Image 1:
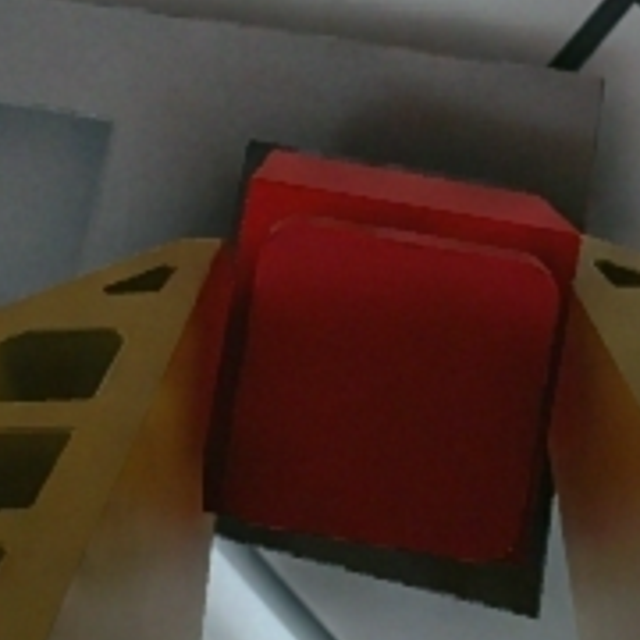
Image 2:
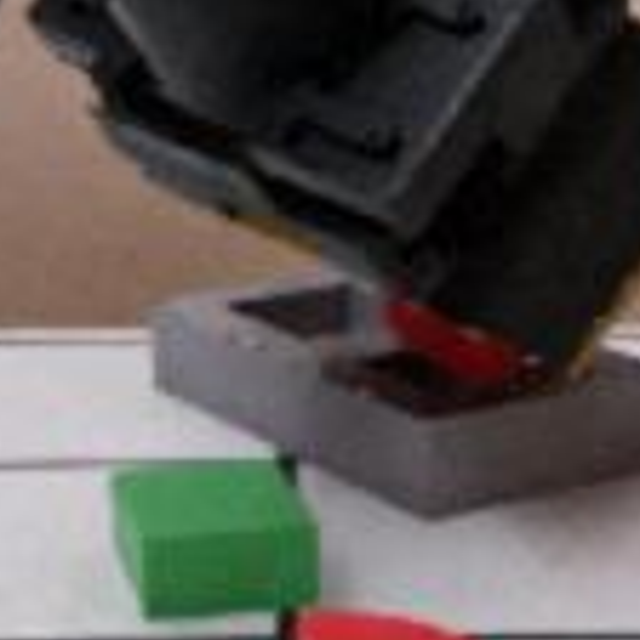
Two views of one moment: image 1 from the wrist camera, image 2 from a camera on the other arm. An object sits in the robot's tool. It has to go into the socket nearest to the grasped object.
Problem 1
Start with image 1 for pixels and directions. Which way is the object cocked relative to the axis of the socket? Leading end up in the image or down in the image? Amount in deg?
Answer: up, 14°

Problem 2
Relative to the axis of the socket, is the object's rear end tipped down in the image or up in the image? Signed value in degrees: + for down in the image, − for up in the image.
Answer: 14

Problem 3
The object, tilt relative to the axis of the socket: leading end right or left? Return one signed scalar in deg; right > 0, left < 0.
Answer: -8

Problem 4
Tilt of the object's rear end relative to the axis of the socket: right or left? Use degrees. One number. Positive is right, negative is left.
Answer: 8

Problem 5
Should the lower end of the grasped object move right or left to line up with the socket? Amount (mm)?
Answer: left, 4.1 mm

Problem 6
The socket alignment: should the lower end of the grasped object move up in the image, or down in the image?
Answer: down

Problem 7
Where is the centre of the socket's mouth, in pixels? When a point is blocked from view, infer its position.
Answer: (358, 308)

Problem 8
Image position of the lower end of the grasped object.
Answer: (383, 307)

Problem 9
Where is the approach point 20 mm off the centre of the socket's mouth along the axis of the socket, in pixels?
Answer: (329, 322)

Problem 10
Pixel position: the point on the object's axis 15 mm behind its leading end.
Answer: (387, 356)

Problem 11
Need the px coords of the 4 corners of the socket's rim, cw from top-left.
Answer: (248, 138), (526, 186), (483, 500), (187, 431)

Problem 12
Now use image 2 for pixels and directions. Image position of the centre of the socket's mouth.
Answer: (473, 366)

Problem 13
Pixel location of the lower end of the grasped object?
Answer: (491, 330)

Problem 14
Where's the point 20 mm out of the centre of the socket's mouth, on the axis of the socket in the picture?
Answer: (477, 265)

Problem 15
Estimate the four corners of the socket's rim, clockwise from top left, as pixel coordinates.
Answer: (351, 359), (491, 334), (597, 373), (453, 401)

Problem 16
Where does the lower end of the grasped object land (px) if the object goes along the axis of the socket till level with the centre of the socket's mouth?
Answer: (489, 369)

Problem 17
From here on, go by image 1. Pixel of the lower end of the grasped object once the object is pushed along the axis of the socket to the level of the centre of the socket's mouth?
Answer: (390, 302)

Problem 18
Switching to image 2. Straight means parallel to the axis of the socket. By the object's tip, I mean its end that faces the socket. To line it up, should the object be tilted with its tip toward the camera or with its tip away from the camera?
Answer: Tilt it 16° with its tip toward the camera.

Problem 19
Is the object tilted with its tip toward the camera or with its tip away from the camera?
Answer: It's tilted 16° with its tip away from the camera.

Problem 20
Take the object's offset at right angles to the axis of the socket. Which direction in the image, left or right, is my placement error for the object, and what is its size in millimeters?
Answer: Right, 3.5 mm

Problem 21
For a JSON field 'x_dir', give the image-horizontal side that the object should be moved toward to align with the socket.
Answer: left

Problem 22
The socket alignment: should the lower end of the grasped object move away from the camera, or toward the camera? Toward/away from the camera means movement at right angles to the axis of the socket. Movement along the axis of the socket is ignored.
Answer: away

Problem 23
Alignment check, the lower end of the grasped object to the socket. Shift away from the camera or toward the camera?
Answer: away
